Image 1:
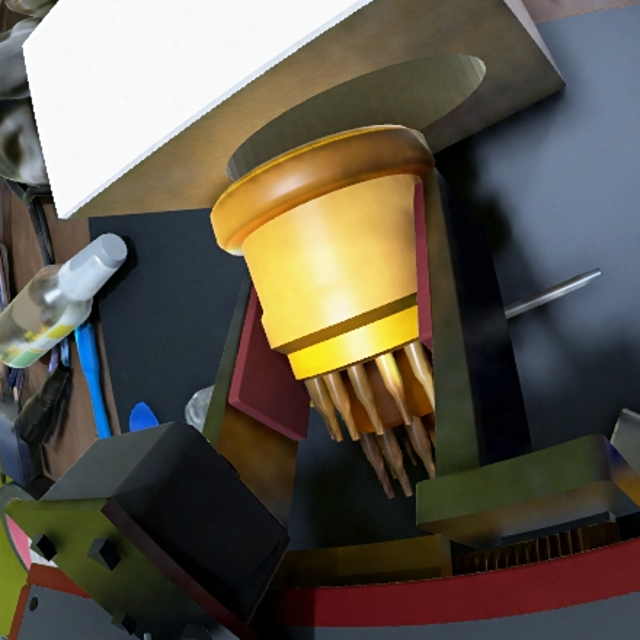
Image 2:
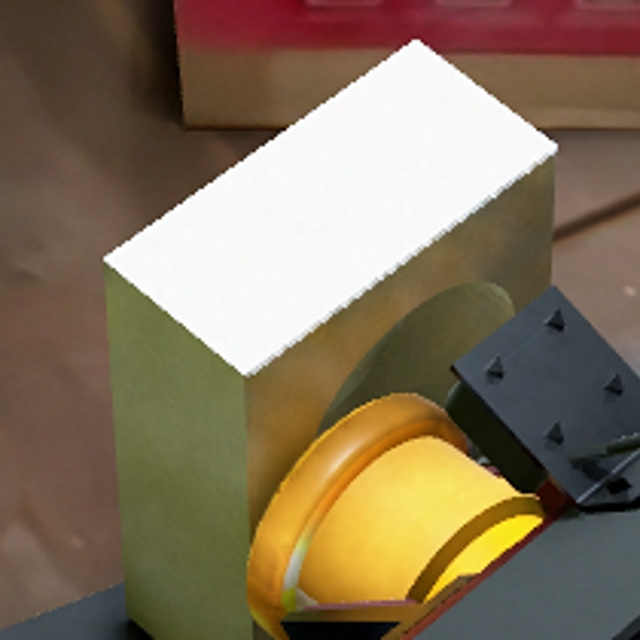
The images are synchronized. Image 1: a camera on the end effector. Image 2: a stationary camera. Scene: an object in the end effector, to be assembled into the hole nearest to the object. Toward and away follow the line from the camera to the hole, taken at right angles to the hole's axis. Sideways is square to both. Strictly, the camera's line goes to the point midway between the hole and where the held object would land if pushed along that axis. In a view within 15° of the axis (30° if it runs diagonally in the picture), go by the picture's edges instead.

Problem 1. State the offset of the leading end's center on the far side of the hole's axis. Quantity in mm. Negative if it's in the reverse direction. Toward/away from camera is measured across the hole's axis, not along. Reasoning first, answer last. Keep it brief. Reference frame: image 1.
Image 1: leading end at (316, 177), hole at (359, 127)
Image 2: leading end at (340, 510), hole at (411, 404)
Let g be the gap along the axis, d the offset away from image 1's camera, and s the offset to the right in image 1
s ≈ -13.2 mm
In image 1 it looks 7.2 mm out along the axis: 0.97 g + 0.26 d + 0.02 s = 7.2
In image 2 it looks 25.4 mm across the axis (down is positive): 0.83 d - 0.56 s = 25.4
Solving: g = 1.9 mm, d = 21.7 mm
=> 21.7
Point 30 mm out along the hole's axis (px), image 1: (414, 259)
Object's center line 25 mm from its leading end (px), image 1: (353, 270)
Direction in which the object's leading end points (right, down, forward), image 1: [-0.35, -0.90, 0.26]
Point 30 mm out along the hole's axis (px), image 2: (517, 489)
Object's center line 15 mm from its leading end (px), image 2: (394, 549)
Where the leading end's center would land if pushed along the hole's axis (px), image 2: (334, 504)
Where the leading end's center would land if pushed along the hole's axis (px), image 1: (314, 170)
